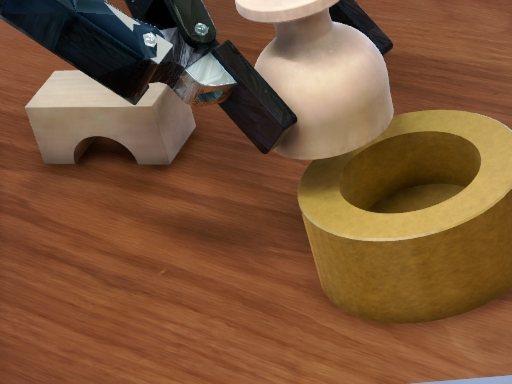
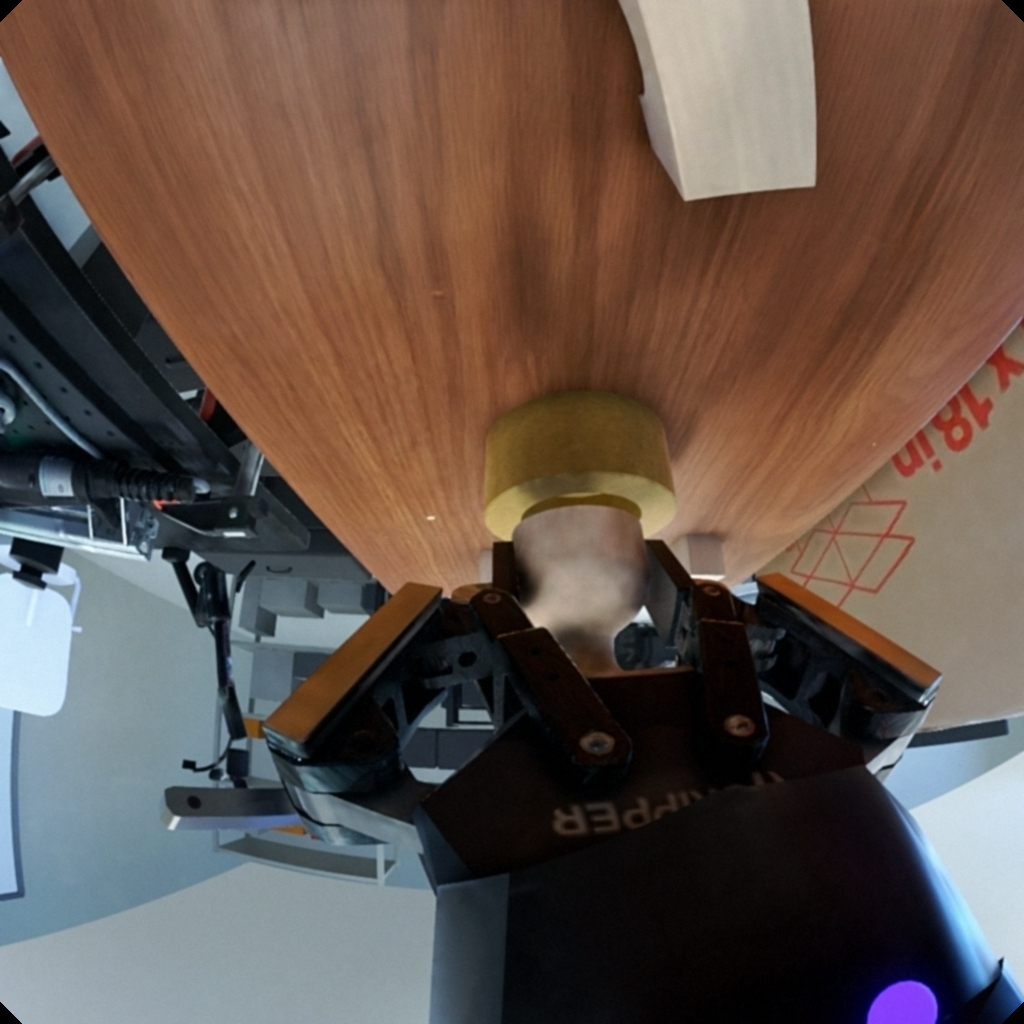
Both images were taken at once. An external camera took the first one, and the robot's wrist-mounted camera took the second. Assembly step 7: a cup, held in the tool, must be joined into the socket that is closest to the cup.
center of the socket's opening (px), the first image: [409, 171]
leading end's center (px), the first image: [330, 124]
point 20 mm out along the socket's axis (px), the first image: [398, 123]
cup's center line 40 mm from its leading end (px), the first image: [303, 26]
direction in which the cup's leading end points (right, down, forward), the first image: [0.25, 0.82, 0.51]
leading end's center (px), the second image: [576, 533]
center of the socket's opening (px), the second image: [581, 520]
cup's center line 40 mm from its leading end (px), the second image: [583, 646]
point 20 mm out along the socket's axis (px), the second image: [584, 565]
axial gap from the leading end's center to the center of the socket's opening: 17.1 mm
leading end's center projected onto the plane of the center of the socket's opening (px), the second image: [574, 490]
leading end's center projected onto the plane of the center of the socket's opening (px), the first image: [340, 164]
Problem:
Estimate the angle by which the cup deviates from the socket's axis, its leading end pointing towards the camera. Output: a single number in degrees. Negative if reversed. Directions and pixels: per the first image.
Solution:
1.2
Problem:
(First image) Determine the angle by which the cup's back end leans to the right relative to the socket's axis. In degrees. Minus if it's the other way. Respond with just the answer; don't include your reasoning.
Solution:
-0.7
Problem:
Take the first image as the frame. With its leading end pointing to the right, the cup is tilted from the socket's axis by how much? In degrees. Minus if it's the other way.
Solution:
0.7
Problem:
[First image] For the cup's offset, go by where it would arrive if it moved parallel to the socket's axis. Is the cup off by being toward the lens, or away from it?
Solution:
Away from the lens, 15.3 mm.
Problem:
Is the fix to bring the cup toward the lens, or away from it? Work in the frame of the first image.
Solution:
Toward the lens, 15.3 mm.
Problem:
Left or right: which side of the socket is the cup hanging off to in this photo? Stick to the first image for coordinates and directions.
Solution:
left
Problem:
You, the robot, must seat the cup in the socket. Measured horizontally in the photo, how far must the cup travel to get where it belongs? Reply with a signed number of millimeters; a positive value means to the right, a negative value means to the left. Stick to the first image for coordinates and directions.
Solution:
+23.2 mm
